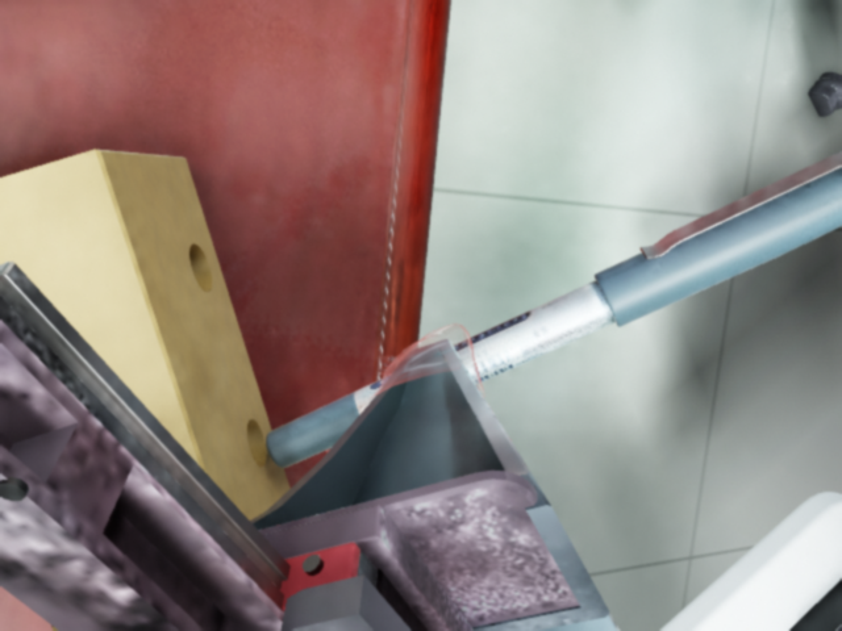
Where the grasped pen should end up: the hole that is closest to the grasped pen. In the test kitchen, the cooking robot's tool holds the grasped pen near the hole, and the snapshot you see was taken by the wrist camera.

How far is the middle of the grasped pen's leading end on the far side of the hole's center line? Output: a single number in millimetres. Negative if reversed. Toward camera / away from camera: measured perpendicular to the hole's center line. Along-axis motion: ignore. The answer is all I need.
-3.0

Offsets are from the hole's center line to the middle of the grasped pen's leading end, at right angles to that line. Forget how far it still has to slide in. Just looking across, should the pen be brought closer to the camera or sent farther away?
farther away

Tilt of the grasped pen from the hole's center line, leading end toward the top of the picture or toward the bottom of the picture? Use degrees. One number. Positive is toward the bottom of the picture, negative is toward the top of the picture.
+9

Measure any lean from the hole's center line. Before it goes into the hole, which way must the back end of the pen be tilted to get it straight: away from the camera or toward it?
The back end must be tilted 5° away from the camera.

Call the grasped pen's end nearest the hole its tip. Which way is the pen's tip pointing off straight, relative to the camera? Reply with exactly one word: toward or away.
away
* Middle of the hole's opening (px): [256, 442]
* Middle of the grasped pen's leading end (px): [274, 450]
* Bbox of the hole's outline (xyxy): [246, 418, 266, 467]
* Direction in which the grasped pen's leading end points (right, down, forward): [-0.89, 0.42, 0.17]
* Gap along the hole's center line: 4.5 mm
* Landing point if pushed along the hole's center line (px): [255, 455]
